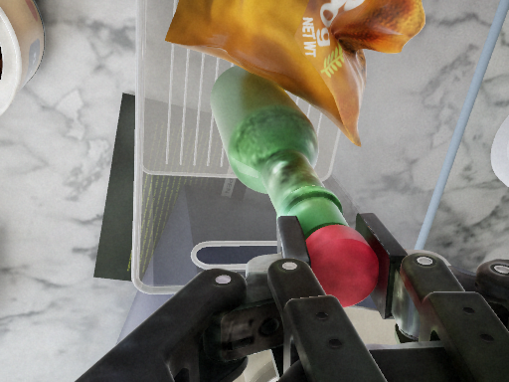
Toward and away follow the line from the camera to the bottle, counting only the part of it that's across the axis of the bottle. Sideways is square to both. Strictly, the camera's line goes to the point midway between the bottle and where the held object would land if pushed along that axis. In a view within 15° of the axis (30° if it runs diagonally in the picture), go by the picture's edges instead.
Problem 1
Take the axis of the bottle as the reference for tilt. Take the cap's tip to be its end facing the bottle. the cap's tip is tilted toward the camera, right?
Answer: no
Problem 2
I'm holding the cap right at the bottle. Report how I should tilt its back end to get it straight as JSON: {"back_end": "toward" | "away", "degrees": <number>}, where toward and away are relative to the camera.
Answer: {"back_end": "away", "degrees": 14}
